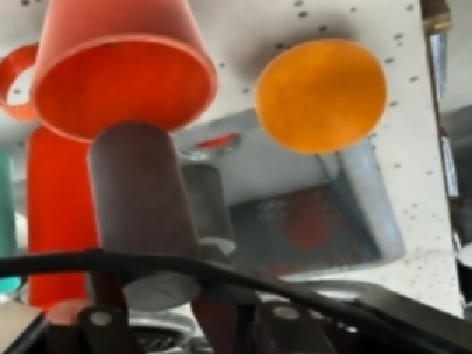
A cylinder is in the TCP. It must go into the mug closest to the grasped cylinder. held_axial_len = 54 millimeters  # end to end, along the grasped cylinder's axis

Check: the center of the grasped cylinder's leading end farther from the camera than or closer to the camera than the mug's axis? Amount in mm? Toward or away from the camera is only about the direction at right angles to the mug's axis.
farther, 12.4 mm

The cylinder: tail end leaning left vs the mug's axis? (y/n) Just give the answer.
no

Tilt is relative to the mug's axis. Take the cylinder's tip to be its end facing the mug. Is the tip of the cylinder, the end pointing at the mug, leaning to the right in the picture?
No

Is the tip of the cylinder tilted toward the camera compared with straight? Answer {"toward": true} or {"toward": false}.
{"toward": false}

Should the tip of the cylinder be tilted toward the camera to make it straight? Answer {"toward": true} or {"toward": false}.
{"toward": true}
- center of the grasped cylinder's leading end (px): (128, 143)
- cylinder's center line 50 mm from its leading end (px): (155, 280)
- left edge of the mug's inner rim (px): (36, 106)
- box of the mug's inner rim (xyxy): [35, 40, 209, 141]
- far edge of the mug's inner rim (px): (124, 142)
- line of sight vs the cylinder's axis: 50°
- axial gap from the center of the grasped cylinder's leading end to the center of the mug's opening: 9.6 mm
